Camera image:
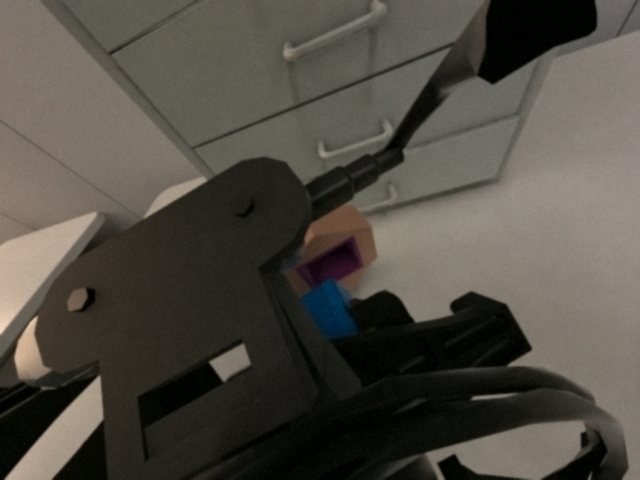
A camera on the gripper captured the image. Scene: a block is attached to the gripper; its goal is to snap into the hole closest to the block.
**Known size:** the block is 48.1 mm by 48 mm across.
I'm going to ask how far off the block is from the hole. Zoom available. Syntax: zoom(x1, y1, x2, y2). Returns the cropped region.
zoom(210, 220, 380, 390)
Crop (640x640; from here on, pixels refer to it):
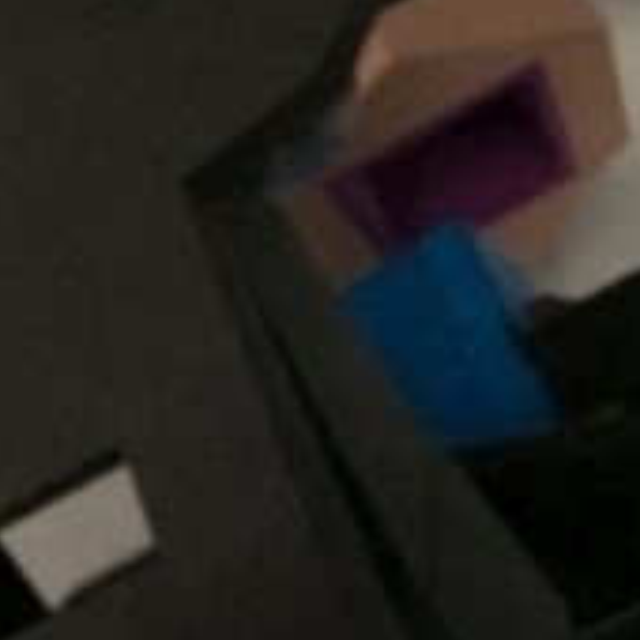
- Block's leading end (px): [406, 298]
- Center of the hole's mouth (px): [463, 179]
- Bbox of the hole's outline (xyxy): [339, 75, 565, 265]
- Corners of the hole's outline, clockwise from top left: [339, 184], [529, 75], [565, 175], [408, 265]
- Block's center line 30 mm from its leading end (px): [462, 422]
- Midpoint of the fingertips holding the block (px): [445, 397]
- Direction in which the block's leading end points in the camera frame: [-0.40, -0.72, 0.57]
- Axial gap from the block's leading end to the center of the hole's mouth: 19.3 mm
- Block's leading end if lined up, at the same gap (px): [498, 241]
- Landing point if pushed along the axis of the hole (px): [377, 232]
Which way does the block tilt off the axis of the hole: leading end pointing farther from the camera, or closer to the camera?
Closer
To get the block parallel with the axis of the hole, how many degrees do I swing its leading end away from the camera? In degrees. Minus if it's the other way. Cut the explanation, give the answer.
5
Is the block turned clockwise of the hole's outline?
No.
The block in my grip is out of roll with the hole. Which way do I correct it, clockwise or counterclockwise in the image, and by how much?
Clockwise, by 8°.
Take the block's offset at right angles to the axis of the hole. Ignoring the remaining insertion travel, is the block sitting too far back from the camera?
Yes.
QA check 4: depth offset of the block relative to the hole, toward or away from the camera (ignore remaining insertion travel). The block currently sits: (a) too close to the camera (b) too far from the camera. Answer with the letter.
b
